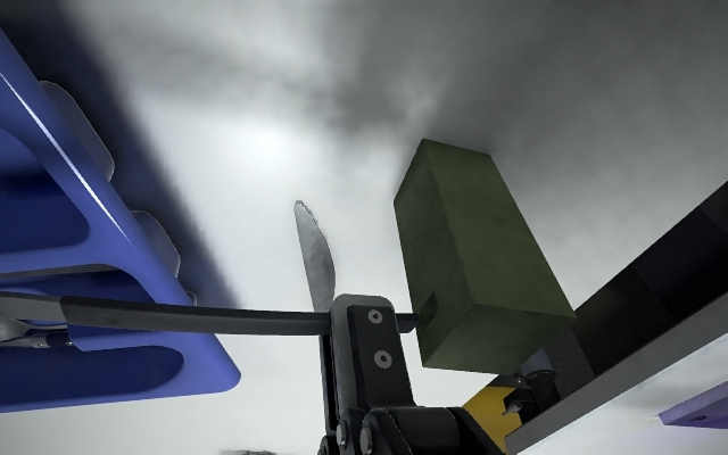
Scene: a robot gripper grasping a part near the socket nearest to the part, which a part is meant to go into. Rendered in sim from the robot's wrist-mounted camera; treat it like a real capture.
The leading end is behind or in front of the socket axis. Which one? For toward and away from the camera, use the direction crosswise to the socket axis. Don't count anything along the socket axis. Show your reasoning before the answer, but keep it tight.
Leading end at (415, 323), socket at (428, 311)
Gap along the axis ≈ 2.3 mm
Pushed straight in, it lands at (421, 324)
Its miss has a component of 5.9 px away from the viewer
Scale that way ≈ 1.13 px/mm
Offset = 5.9 / 1.13 = 5.2 mm
=> Behind
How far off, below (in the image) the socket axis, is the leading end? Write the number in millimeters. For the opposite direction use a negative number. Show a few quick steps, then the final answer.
Leading end at (415, 323), socket at (428, 311)
Gap along the axis ≈ 2.3 mm
Pushed straight in, it lands at (421, 324)
Its miss has a component of 13.9 px toward the bottom of the picture
Scale that way ≈ 2.73 px/mm
Offset = 13.9 / 2.73 = 5.1 mm
=> 5.1
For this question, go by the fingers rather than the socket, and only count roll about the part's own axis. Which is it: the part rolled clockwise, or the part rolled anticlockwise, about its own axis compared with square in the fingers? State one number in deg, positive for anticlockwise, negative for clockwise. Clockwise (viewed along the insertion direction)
-1
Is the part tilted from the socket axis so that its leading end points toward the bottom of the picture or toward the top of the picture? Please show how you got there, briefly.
Leading end at (415, 323)
50 mm back along its center line: (282, 317)
If it were straight, that would be at (282, 307)
The difference has a component of 9.2 px toward the bottom of the picture
At about 3.0 px/mm, that's 9.2 / 3.0 = 3.1 mm
Its tail end leans asin(3.1 / 50) = 4° that way, so its leading end points toward the top of the picture
=> Up
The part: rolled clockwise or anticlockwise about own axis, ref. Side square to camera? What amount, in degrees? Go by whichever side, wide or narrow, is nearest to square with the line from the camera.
32° anticlockwise
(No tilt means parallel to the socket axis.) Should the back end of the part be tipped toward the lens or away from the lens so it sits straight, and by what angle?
Away from the lens, 4°
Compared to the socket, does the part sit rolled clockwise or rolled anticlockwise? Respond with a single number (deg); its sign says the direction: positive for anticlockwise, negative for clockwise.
-1
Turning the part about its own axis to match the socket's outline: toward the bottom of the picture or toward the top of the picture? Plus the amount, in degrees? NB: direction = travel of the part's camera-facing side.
1° up
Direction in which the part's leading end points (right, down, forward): [0.94, 0.12, 0.32]
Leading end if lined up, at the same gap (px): (422, 310)
